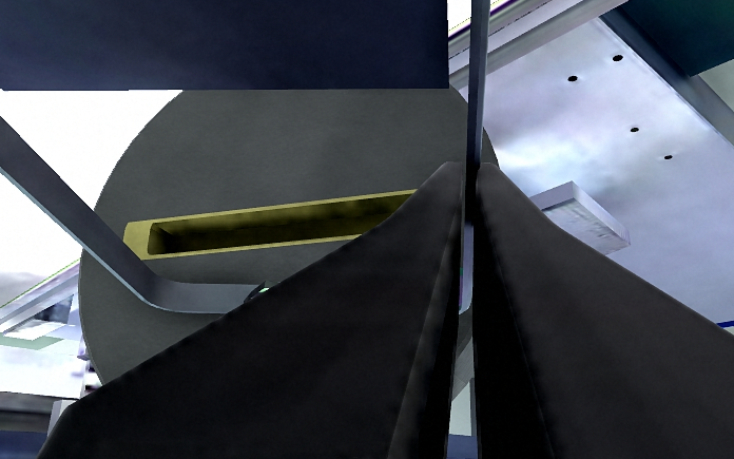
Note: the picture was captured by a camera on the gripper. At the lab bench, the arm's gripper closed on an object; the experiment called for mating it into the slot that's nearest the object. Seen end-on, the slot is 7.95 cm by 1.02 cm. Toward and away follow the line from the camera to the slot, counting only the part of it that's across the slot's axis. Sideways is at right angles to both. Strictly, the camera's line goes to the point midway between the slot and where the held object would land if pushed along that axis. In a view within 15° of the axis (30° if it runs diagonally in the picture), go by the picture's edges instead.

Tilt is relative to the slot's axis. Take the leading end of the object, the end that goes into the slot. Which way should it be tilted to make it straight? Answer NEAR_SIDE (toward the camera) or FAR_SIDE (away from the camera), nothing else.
NEAR_SIDE
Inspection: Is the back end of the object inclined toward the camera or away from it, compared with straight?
The back end is inclined 5° toward the camera.
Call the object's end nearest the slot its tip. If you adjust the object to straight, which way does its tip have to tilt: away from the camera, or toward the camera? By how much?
Toward the camera, 5 degrees
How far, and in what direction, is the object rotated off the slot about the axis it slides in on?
2 degrees clockwise
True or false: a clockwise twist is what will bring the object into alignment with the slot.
False
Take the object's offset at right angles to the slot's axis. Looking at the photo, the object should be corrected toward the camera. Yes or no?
No
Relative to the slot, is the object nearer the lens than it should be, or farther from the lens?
Nearer
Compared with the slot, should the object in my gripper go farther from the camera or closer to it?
It should go farther from the camera.
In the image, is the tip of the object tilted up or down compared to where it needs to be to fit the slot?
down
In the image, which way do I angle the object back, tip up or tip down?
Tip up
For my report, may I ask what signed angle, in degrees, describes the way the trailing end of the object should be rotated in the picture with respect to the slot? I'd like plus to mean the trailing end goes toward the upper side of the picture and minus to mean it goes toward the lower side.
-11°
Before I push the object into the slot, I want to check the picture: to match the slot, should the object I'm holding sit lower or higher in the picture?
higher
